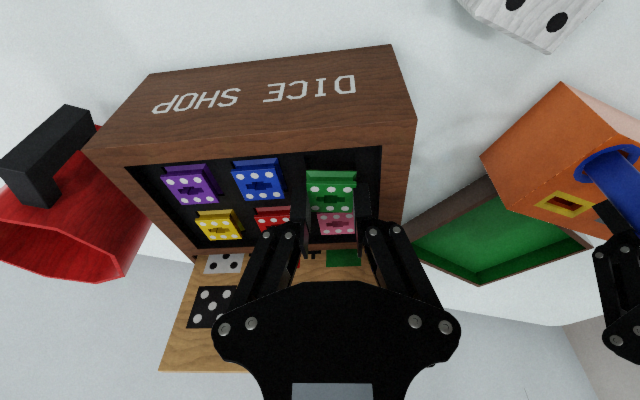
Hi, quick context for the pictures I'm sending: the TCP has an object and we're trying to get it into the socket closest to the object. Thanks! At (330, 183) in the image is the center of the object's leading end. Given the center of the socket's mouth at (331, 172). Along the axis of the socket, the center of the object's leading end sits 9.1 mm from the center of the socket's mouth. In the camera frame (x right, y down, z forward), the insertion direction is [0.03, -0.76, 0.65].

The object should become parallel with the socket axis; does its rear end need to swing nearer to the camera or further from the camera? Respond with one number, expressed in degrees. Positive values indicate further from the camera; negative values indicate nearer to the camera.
-4
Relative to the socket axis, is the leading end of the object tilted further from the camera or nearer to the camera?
Nearer
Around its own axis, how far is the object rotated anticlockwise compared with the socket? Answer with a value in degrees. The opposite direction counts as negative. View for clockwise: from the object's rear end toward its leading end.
-8
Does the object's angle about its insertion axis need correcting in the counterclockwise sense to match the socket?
Yes.
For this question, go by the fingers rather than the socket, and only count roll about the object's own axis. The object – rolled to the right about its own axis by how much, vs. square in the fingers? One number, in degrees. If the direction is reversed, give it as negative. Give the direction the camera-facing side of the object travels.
6
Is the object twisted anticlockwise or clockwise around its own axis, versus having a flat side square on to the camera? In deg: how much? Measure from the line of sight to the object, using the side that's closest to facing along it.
Clockwise, 2 degrees
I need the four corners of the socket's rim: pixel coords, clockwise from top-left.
(303, 155), (355, 151), (356, 187), (311, 190)
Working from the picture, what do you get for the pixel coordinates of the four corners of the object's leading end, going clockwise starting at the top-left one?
(307, 167), (354, 168), (350, 197), (309, 196)
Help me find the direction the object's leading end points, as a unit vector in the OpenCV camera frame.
[0.02, -0.80, 0.60]
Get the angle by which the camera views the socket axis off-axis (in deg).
44 degrees
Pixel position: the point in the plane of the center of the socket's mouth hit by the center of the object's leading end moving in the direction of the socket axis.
(330, 172)
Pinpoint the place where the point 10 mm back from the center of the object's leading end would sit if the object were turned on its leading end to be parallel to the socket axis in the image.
(330, 197)
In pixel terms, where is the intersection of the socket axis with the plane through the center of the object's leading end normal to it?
(331, 183)
